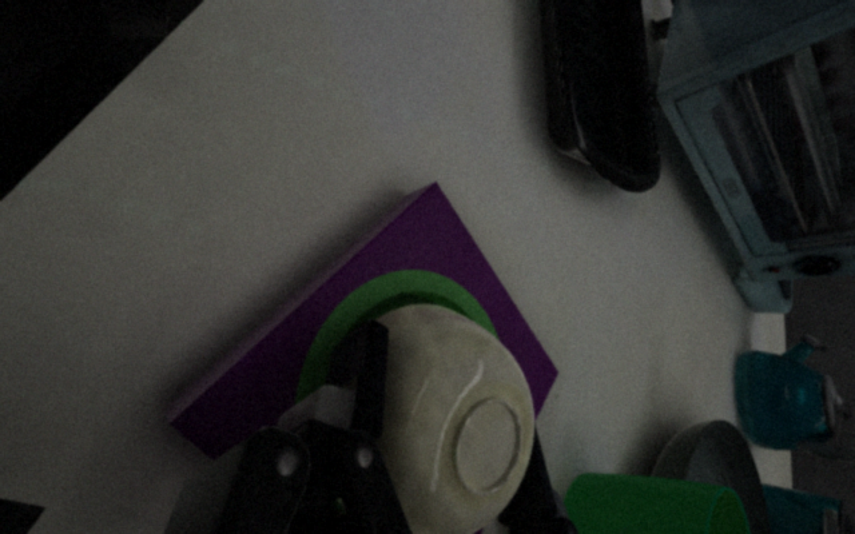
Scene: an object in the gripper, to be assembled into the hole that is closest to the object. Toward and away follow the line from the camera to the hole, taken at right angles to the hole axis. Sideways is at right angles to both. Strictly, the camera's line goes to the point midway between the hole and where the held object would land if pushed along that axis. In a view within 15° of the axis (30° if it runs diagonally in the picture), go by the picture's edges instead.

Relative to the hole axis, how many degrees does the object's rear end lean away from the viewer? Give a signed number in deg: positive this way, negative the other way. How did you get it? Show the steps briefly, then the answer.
Leading end at (420, 411)
30 mm back along its center line: (475, 436)
If it were straight, that would be at (477, 426)
The difference has a component of 0.7 px toward the viewer
At about 2.19 px/mm, that's 0.7 / 2.19 = 0.3 mm
Its rear end leans asin(0.3 / 30) = 1° that way, so its leading end points away from the viewer
So: -1
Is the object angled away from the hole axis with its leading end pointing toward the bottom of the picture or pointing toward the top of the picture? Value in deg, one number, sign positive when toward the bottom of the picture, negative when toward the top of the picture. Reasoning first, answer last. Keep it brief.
Leading end at (420, 411)
30 mm back along its center line: (475, 436)
If it were straight, that would be at (477, 426)
The difference has a component of 10.5 px toward the bottom of the picture
At about 3.37 px/mm, that's 10.5 / 3.37 = 3.1 mm
Its rear end leans asin(3.1 / 30) = 6° that way, so its leading end points toward the top of the picture
So: -6
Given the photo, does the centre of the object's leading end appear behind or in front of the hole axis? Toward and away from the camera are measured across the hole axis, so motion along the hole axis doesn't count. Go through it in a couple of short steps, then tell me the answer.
Leading end at (420, 411), hole at (423, 398)
Gap along the axis ≈ 5.6 mm
Pushed straight in, it lands at (412, 408)
Its miss has a component of 8.3 px toward the viewer
Scale that way ≈ 1.98 px/mm
Offset = 8.3 / 1.98 = 4.2 mm
So: in front
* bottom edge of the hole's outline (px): (395, 521)
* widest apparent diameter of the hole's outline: 230 px
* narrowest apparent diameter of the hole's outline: 172 px
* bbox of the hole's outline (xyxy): [320, 291, 495, 519]
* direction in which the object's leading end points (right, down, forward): [-0.59, 0.03, 0.81]
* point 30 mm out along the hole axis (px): (476, 410)
